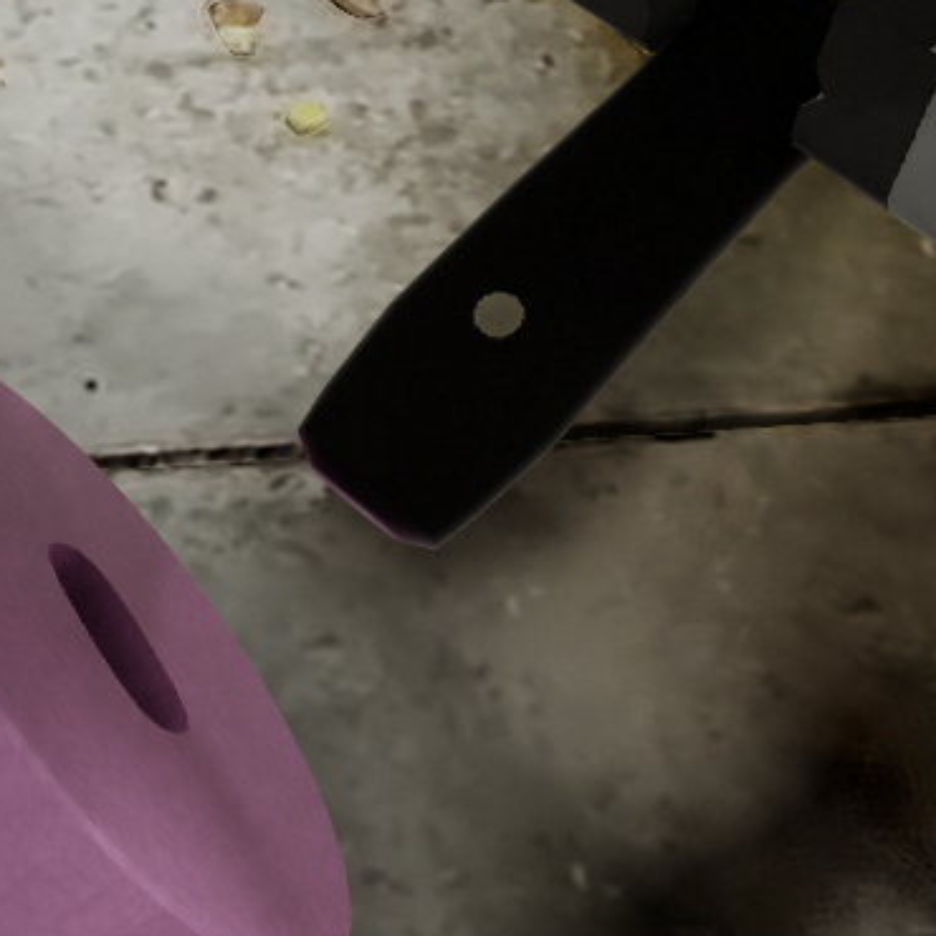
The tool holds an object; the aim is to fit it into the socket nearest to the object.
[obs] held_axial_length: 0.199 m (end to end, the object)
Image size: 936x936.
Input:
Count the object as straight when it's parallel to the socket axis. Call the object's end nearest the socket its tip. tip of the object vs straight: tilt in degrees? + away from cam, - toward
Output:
-16°
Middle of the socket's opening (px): (118, 635)
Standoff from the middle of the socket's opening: 25 mm
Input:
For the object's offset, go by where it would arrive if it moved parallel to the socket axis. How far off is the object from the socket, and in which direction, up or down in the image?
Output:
2 mm down
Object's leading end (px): (344, 498)
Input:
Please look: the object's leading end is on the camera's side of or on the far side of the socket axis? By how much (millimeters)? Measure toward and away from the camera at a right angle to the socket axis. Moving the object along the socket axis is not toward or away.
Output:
Camera's side, 3 mm
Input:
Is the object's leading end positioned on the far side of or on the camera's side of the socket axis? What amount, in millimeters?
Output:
Camera's side, 3 mm
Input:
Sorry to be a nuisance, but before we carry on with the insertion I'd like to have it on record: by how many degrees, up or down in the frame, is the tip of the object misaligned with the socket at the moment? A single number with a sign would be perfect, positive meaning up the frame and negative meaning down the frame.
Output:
-8°
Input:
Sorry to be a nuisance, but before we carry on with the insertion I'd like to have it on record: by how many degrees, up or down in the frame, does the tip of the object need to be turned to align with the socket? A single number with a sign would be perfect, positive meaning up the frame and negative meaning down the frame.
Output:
+8°
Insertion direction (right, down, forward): [-0.75, 0.59, 0.31]
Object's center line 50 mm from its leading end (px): (760, 93)
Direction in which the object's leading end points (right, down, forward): [-0.71, 0.70, 0.03]
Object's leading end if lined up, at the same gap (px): (335, 475)
